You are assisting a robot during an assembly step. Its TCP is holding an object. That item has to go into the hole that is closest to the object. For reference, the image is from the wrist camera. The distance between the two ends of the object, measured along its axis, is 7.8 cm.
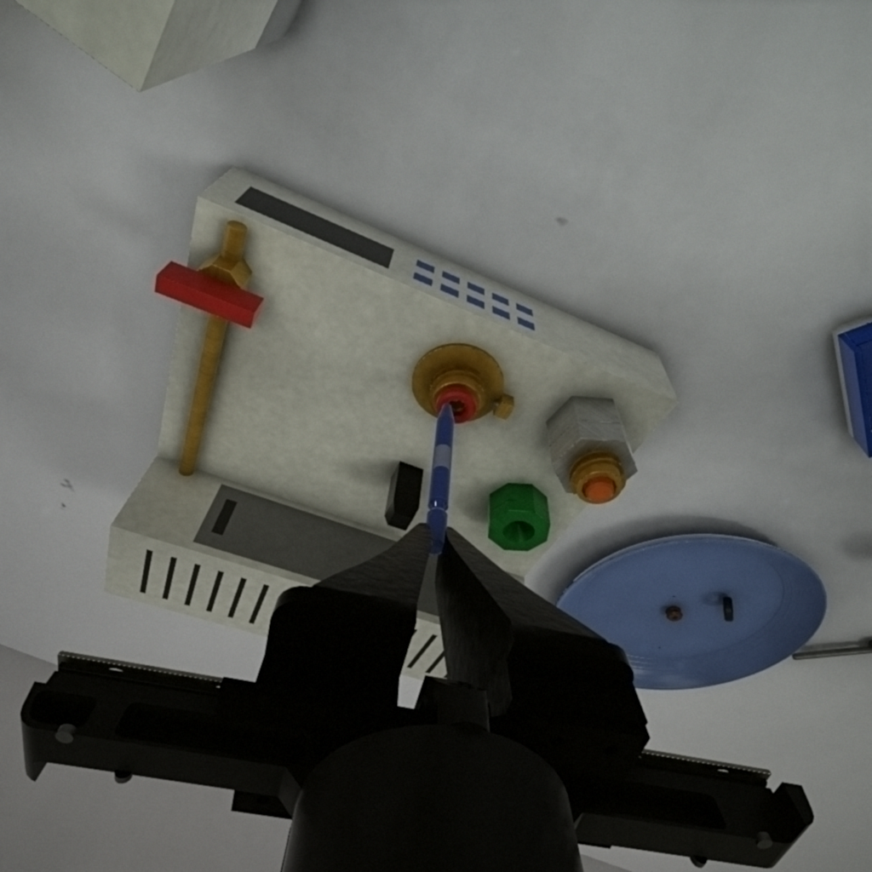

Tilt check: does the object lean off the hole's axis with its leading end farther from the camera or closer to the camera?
Closer
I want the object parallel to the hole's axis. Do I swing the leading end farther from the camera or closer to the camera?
Farther
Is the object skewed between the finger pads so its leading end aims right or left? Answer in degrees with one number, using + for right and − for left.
0
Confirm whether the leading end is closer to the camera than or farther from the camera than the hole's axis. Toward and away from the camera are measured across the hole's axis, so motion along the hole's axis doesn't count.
Closer
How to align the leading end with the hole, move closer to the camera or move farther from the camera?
Farther
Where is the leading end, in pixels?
[447, 405]
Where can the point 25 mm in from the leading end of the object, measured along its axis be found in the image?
[443, 445]
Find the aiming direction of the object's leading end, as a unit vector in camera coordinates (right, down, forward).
[0.07, -0.68, 0.73]
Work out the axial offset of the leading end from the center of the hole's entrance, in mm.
2
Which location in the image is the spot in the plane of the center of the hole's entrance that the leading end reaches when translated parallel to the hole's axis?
[447, 403]
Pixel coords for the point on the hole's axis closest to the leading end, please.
[455, 412]
